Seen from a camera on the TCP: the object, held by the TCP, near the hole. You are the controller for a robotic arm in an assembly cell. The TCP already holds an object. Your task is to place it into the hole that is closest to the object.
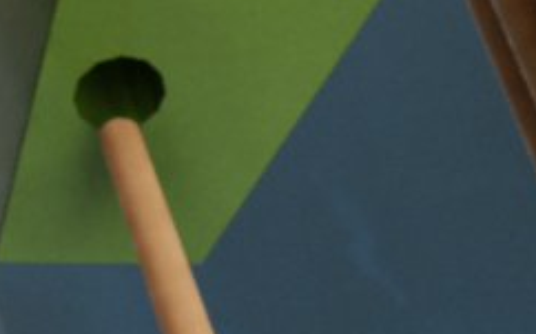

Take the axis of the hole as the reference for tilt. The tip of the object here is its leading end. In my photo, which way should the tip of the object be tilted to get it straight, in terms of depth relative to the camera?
Away from the camera
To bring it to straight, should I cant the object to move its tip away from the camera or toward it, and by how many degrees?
Tip away from the camera, 2°
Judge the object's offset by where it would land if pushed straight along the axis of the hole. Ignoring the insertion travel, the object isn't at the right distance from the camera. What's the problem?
It's too far from the camera.
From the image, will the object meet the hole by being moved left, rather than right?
No
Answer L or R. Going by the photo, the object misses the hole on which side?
L
